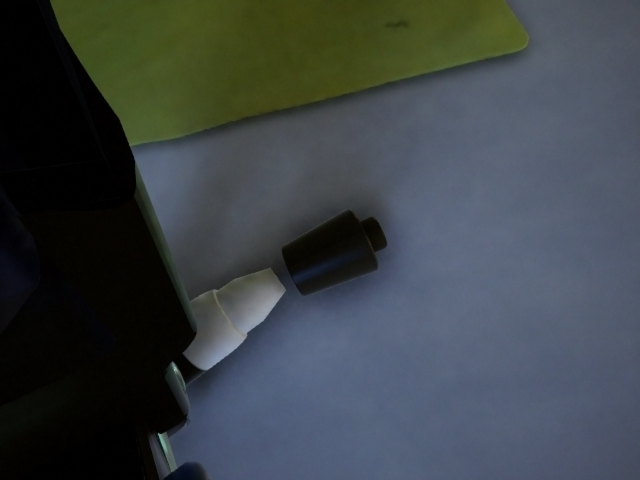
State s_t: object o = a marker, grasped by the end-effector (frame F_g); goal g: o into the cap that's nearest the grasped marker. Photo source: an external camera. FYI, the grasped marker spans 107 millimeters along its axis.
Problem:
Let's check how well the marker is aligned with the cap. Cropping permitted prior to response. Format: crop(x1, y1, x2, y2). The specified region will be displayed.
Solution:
crop(180, 200, 350, 370)
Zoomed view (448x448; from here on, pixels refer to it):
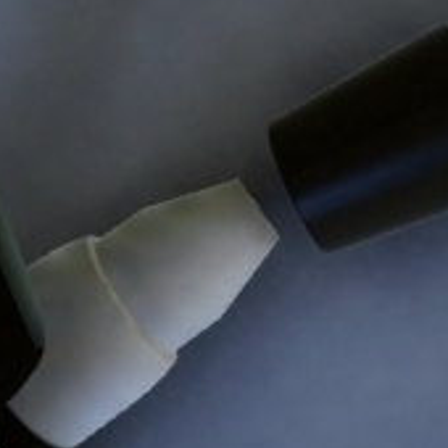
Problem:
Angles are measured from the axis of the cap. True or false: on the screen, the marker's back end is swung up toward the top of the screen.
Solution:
False
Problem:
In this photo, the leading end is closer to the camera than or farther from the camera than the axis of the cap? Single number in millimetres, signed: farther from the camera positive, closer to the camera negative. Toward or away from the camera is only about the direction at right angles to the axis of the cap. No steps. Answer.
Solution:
0.0
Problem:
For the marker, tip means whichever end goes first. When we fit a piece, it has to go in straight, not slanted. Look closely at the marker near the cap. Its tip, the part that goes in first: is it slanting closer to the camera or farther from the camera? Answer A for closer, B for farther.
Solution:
B
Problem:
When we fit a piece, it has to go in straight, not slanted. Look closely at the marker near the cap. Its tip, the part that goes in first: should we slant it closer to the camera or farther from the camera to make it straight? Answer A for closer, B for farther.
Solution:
A
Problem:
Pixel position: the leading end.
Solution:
(259, 208)
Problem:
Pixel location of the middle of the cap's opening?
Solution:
(298, 188)
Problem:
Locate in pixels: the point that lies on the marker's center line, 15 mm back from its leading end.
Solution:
(142, 291)
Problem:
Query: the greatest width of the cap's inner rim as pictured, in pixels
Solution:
132
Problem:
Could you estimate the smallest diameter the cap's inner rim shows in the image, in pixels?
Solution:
20
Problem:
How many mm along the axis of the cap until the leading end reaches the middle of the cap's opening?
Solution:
5.0 mm
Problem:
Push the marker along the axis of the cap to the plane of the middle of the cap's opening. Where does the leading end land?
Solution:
(299, 189)
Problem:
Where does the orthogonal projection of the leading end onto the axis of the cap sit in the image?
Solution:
(258, 206)
